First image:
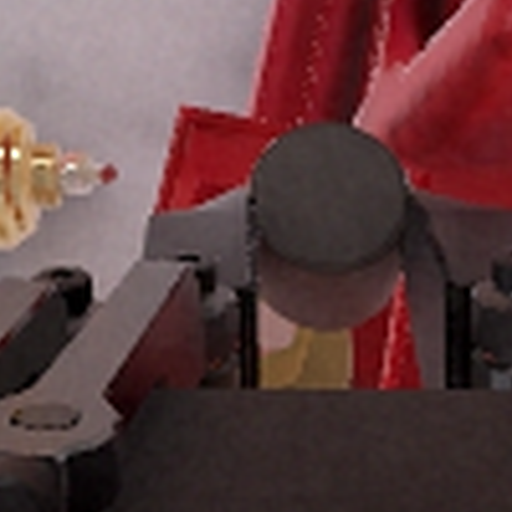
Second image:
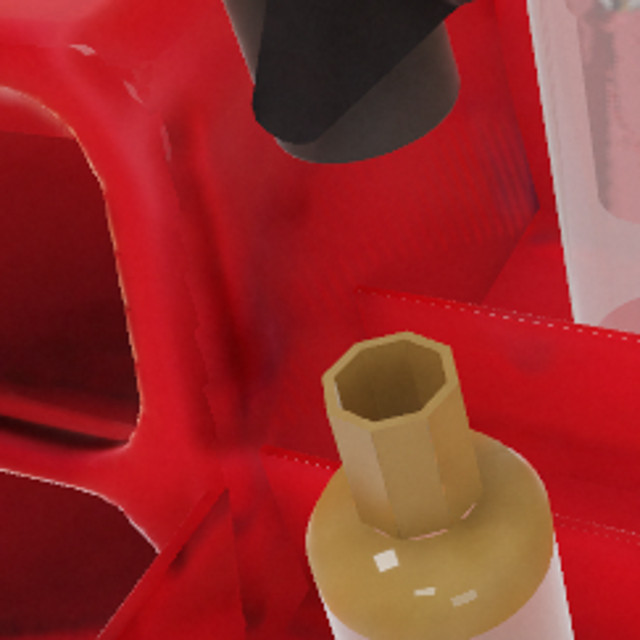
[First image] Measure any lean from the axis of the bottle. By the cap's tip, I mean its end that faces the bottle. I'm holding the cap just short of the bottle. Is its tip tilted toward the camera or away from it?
Toward the camera.

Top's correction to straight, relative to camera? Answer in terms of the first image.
4° toward the camera.

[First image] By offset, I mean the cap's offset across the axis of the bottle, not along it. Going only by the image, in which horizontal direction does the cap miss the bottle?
Rightward

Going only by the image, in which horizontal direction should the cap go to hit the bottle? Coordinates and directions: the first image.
Leftward

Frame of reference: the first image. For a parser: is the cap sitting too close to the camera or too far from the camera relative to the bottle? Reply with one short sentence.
It is too close to the camera.

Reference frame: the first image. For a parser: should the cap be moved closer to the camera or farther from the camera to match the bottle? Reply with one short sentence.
It should be moved farther from the camera.

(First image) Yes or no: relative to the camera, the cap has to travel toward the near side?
No
